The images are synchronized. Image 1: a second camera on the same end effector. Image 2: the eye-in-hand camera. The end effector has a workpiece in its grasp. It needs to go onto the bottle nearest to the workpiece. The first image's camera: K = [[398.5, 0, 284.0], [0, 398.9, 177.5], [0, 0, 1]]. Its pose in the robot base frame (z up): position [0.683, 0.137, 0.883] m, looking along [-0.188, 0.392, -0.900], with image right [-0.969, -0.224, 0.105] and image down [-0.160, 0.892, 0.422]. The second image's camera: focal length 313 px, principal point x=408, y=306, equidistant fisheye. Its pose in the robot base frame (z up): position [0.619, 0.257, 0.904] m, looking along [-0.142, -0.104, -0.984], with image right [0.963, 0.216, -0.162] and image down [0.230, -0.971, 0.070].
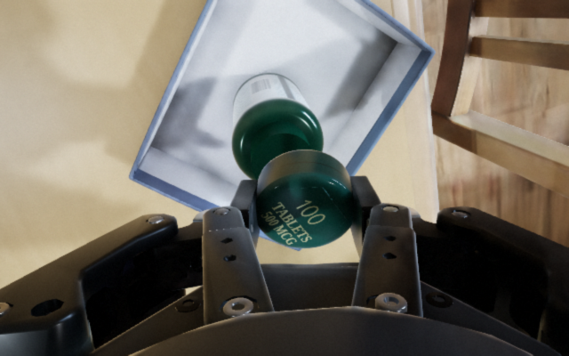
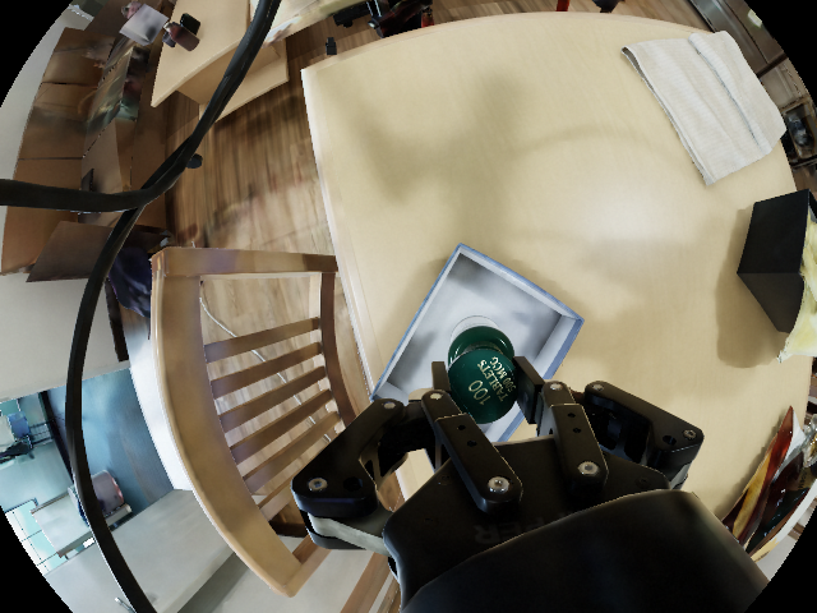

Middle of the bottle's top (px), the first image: x=283, y=163
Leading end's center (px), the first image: x=303, y=187
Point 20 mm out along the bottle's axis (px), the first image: x=287, y=181
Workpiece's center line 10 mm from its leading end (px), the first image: x=304, y=203
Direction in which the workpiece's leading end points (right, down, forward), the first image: [0.01, -0.62, 0.78]
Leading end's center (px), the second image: x=477, y=384
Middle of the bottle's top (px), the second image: x=484, y=369
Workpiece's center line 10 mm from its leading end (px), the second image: x=480, y=385
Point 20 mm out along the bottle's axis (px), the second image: x=486, y=377
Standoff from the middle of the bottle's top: 28.9 mm
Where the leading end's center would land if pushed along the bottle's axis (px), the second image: x=475, y=370
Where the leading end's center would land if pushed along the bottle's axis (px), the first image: x=294, y=160

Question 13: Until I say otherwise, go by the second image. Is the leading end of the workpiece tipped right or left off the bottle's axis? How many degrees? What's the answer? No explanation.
Left, 9.3 degrees

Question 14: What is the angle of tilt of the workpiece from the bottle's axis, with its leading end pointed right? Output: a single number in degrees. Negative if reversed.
-9.3

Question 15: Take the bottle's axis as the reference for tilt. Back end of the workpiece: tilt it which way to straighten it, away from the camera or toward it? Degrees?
Away from the camera, 11.4°

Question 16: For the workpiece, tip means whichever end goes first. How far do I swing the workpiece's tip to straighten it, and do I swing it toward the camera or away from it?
11.4°, toward the camera

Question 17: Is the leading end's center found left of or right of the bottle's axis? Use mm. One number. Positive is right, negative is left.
-5.9

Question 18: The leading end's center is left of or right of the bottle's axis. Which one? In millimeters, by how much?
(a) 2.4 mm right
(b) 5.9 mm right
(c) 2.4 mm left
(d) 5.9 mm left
d

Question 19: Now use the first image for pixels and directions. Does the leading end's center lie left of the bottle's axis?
No

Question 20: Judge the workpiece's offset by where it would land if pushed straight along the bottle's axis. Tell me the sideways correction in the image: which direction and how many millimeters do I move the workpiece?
Left, 5.9 mm
